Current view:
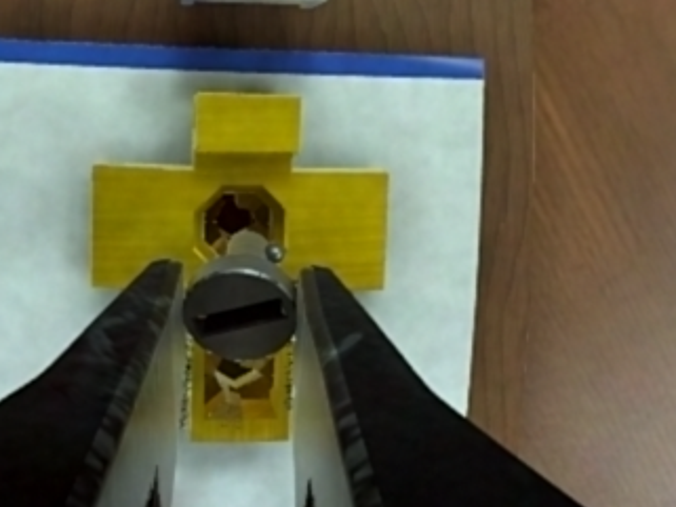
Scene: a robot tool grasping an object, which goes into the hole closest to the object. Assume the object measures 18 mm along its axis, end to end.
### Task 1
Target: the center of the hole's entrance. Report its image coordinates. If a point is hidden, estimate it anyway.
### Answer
(241, 231)
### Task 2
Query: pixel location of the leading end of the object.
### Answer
(249, 244)
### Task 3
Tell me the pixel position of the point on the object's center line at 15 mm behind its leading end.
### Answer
(241, 303)
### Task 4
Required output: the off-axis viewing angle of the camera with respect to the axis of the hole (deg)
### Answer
11°
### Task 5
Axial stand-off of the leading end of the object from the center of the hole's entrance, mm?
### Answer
Can't tell exactly from nearly end-on: probably 6 to 19 mm. A side view would settle it.
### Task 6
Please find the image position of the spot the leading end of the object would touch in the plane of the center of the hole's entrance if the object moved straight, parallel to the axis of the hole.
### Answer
(241, 231)
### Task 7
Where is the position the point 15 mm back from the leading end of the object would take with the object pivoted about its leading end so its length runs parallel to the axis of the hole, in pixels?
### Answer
(261, 264)
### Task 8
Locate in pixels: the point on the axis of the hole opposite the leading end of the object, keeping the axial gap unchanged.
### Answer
(249, 245)
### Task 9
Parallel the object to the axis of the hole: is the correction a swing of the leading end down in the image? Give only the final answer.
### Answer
Yes
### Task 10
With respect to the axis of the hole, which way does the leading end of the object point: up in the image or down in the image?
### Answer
Up
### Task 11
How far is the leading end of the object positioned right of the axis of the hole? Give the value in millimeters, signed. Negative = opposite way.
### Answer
0.1
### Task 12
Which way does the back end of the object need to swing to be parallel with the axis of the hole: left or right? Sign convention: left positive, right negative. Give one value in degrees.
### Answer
-9
